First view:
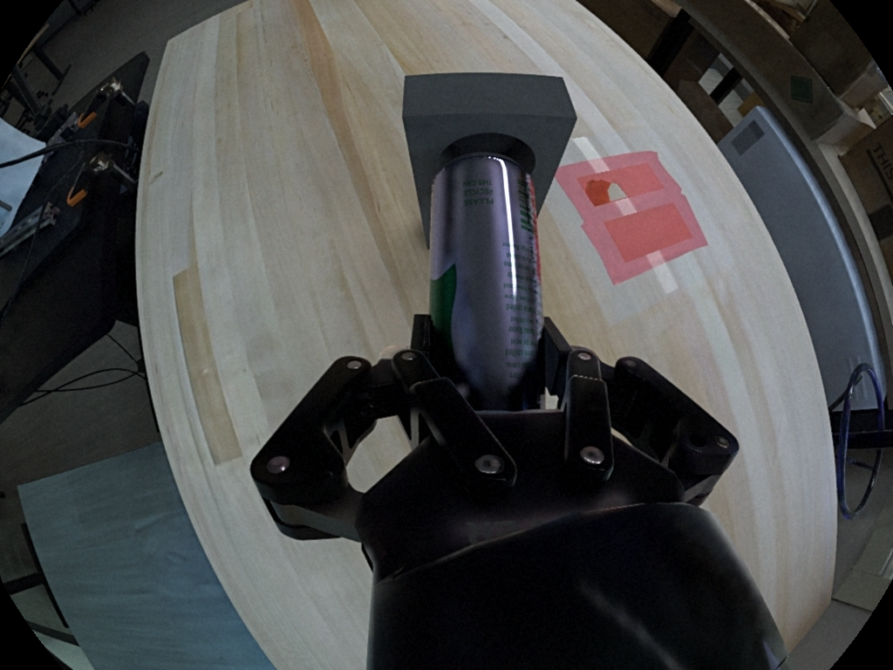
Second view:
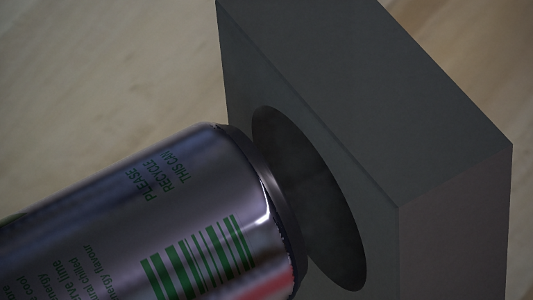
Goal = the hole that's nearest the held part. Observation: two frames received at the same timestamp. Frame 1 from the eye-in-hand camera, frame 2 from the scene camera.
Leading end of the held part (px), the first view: (482, 177)
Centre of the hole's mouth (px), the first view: (486, 165)
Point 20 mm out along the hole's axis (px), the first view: (489, 194)
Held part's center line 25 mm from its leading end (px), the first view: (483, 217)
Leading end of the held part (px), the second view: (265, 200)
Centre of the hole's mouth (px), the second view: (307, 198)
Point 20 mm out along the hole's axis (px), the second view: (243, 234)
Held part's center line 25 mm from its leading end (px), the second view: (181, 243)
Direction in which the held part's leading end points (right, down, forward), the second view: [0.86, -0.43, 0.26]
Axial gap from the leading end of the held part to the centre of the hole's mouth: 10.5 mm
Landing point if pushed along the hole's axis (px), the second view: (299, 182)
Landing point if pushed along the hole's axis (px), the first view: (480, 162)
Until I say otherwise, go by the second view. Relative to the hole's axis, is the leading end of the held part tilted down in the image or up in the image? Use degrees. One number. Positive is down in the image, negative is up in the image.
2
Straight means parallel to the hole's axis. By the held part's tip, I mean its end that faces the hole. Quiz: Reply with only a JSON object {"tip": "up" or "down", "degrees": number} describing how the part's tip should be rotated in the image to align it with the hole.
{"tip": "up", "degrees": 2}
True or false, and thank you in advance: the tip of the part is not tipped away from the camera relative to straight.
True
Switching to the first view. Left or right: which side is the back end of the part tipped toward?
Left
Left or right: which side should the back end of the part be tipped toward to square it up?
Right
